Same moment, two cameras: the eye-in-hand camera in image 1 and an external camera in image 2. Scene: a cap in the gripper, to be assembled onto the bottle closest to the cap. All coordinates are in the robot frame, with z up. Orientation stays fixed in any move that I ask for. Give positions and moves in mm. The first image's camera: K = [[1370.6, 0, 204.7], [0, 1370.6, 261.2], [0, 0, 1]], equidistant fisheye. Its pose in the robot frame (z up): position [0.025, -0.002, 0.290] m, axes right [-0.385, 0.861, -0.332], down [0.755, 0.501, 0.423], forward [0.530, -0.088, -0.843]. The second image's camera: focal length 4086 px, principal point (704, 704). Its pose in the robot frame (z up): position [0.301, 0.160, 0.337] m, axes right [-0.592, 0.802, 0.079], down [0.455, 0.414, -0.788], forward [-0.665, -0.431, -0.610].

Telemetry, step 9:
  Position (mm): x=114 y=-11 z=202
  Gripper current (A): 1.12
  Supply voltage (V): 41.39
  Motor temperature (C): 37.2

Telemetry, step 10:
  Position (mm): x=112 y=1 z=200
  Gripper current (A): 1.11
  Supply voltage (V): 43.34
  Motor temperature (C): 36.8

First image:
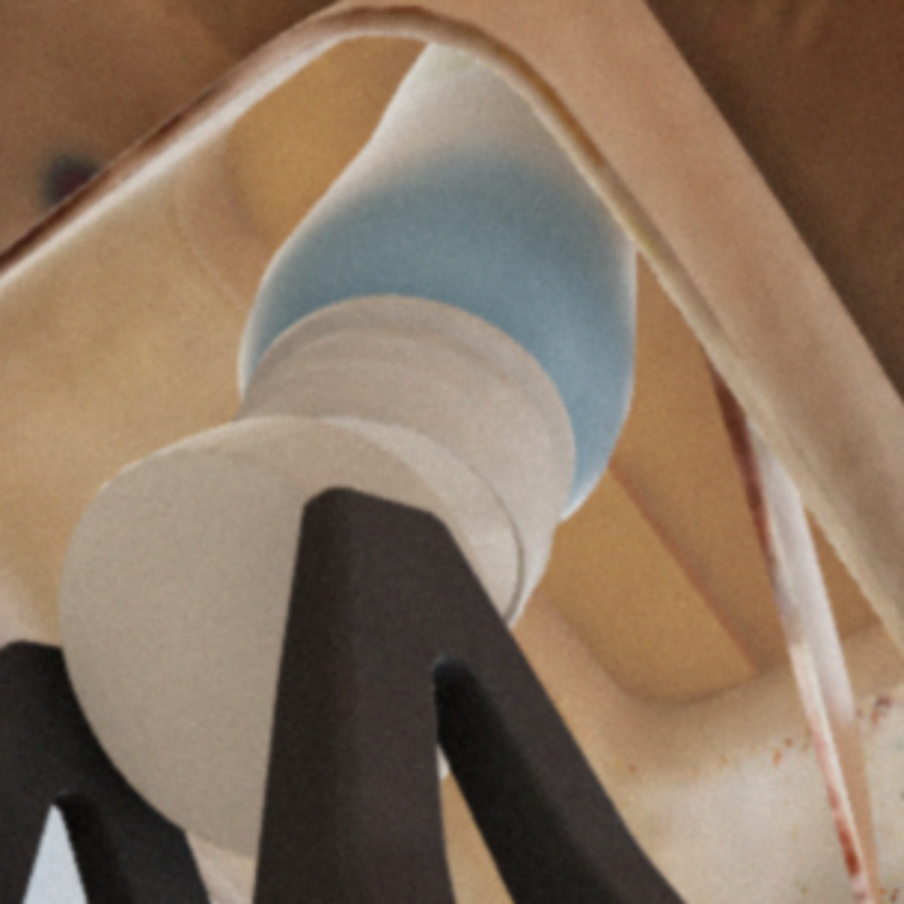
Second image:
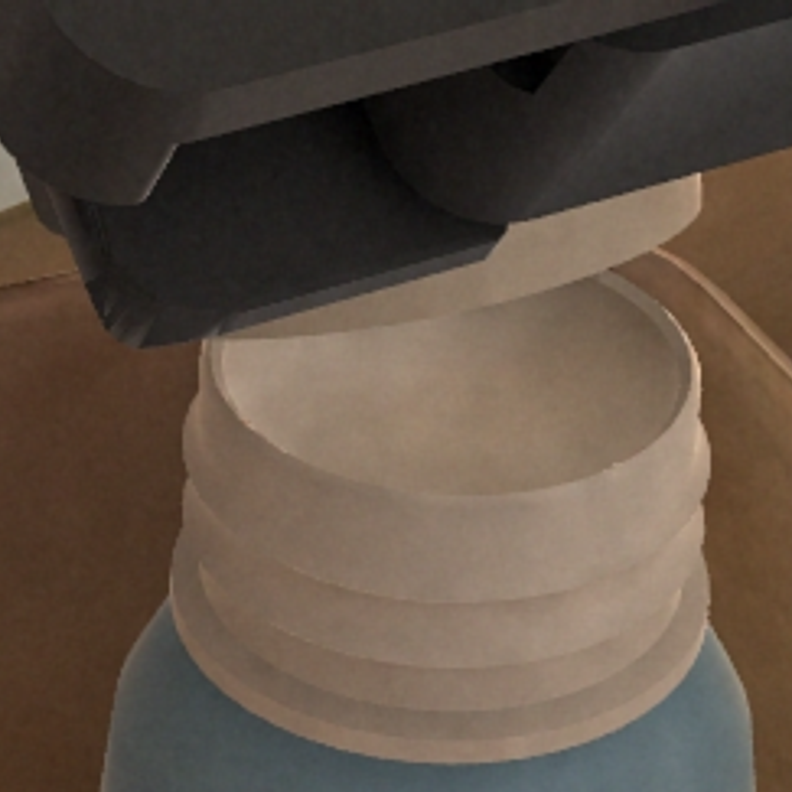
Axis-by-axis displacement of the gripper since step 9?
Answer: x=-2 y=12 z=-2
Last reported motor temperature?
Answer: 36.8 C
